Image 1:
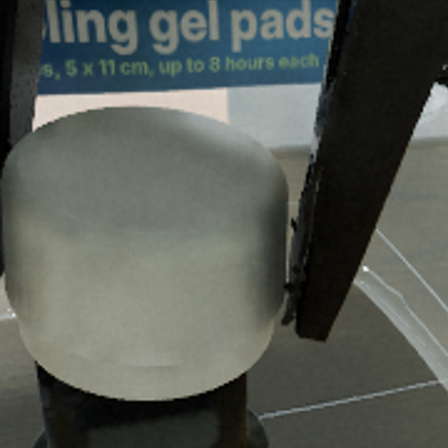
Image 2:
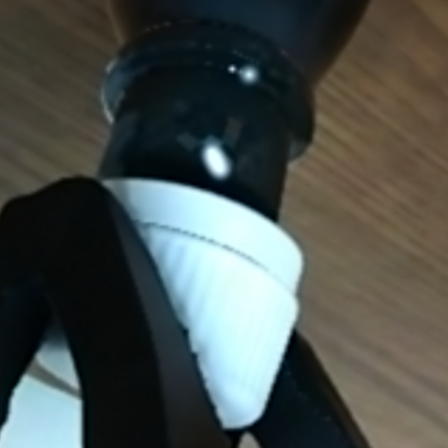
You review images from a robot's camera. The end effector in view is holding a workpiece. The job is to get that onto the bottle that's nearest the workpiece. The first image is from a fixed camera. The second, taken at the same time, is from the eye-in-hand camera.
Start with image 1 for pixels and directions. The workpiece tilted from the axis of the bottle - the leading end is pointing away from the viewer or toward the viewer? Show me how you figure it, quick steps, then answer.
If it were straight, the workpiece would be seen about 60° from end-on
It's seen about 50° from end-on
Its tail end leans 60 - 50 = 10° toward the viewer, so its leading end points away from the viewer
=> away

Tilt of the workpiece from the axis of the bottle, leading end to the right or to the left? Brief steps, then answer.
Leading end at [151, 317]
20 mm back along its center line: [151, 176]
If it were straight, that would be at [140, 161]
The difference has a component of 9.6 px to the right
At about 9.69 px/mm, that's 9.6 / 9.69 = 1.0 mm
Its tail end leans asin(1.0 / 20) = 3° that way, so its leading end points to the left
=> left
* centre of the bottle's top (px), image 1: [144, 348]
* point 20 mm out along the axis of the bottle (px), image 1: [131, 195]
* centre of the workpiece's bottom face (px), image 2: [191, 232]
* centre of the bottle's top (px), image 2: [184, 207]
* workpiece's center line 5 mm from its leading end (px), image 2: [180, 268]
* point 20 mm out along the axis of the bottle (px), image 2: [149, 345]
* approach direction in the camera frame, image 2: [0.24, -0.84, 0.49]
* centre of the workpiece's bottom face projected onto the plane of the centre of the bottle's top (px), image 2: [197, 208]
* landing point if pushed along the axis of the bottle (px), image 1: [153, 342]
